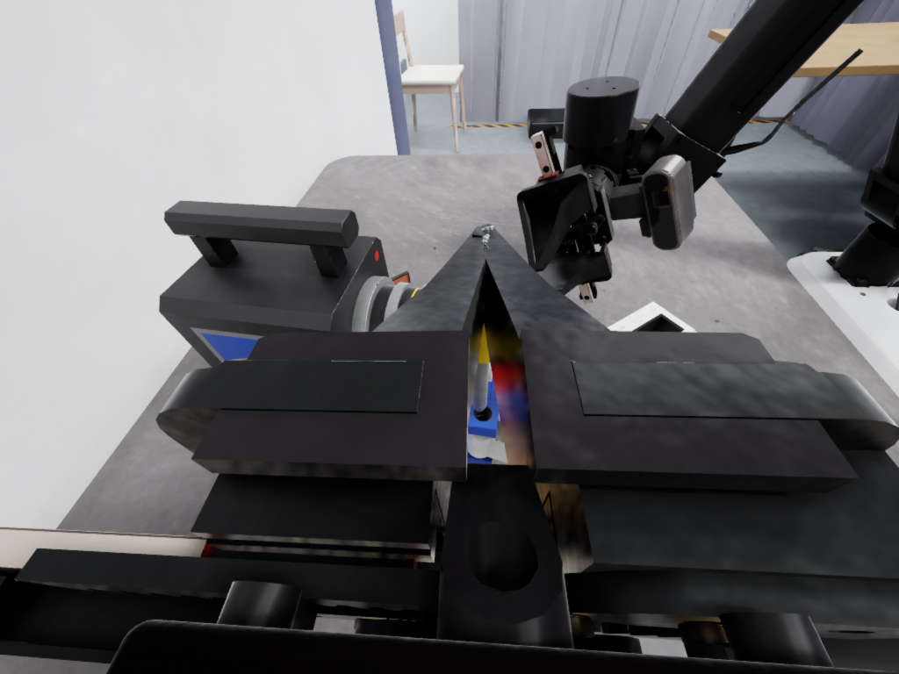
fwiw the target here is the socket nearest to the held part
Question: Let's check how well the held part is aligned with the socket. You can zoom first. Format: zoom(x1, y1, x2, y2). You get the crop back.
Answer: zoom(430, 340, 530, 440)
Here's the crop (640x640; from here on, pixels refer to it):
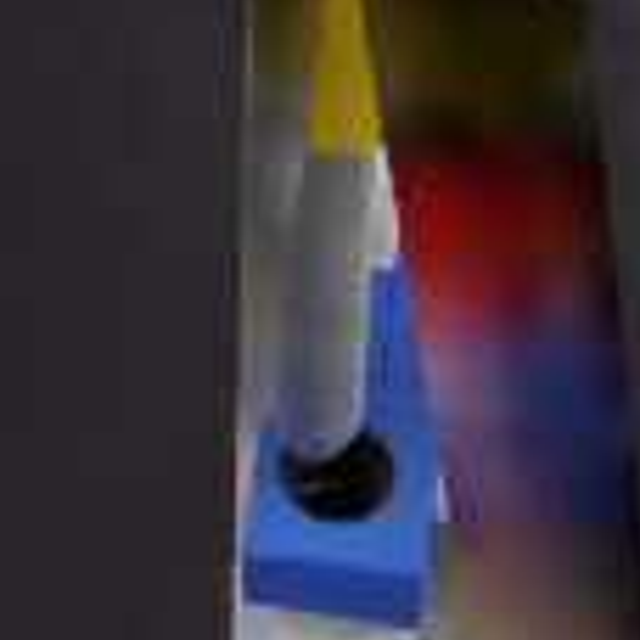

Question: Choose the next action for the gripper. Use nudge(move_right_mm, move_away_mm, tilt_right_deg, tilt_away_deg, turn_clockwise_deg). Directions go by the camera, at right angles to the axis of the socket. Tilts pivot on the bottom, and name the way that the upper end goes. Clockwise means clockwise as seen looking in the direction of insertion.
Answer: nudge(1.8, 0.3, 1, 3, 0)

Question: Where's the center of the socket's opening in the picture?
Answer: x=336, y=471

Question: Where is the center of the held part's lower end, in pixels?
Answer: x=315, y=440

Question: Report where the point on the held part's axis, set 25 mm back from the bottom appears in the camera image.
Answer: x=318, y=277

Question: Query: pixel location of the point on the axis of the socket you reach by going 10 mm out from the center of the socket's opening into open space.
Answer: x=340, y=407

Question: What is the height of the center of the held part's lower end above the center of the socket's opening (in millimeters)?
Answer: 5.3 mm

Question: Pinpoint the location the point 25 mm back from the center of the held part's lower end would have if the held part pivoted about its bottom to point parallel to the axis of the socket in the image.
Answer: x=322, y=260

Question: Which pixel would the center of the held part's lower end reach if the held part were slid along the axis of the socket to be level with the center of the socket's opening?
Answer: x=313, y=473
